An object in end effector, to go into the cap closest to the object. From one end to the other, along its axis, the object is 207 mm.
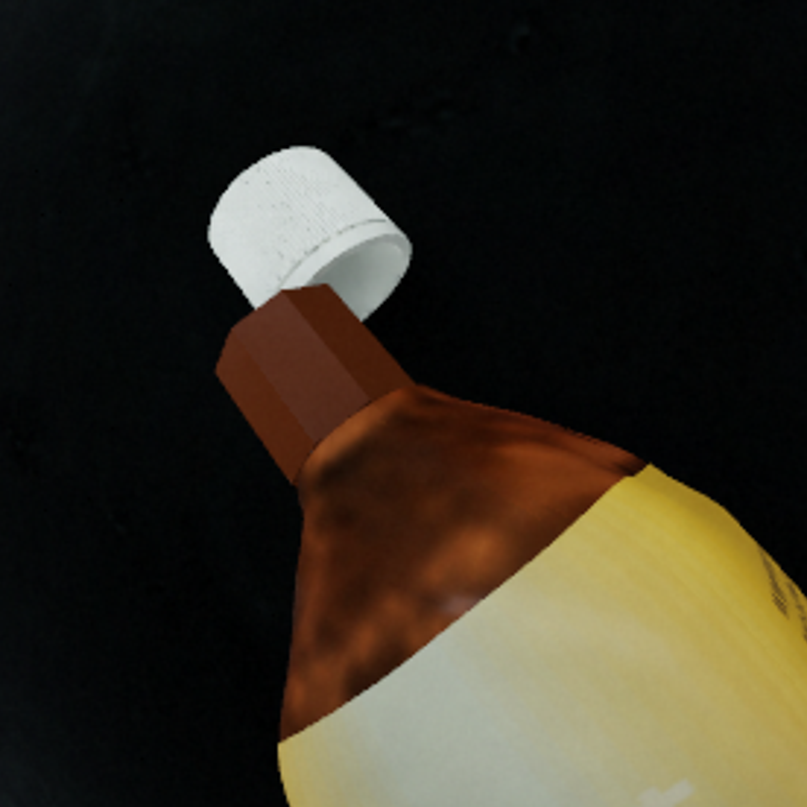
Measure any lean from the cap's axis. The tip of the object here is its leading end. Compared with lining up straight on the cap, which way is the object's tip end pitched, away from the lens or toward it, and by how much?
Away from the lens, 6.0°

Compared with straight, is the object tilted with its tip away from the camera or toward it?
It's tilted with its tip away from the camera.

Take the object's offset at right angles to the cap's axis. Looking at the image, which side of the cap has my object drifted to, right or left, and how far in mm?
Left, 13.2 mm

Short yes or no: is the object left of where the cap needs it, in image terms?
Yes

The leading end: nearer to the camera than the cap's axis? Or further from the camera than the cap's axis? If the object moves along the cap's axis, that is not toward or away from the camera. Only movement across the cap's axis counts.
Nearer

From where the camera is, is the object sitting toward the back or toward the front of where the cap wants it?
front

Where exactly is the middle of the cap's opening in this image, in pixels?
[347, 295]

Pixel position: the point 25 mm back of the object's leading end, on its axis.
[374, 460]

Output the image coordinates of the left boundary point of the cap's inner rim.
[292, 338]

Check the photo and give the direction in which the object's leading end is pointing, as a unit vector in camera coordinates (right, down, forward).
[-0.56, -0.66, 0.50]

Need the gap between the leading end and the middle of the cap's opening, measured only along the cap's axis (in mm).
4.2

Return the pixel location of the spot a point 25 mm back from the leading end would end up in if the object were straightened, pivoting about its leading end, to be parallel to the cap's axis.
[375, 465]

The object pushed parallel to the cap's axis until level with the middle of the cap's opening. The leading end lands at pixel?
[266, 319]

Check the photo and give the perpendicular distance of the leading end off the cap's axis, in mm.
18.1
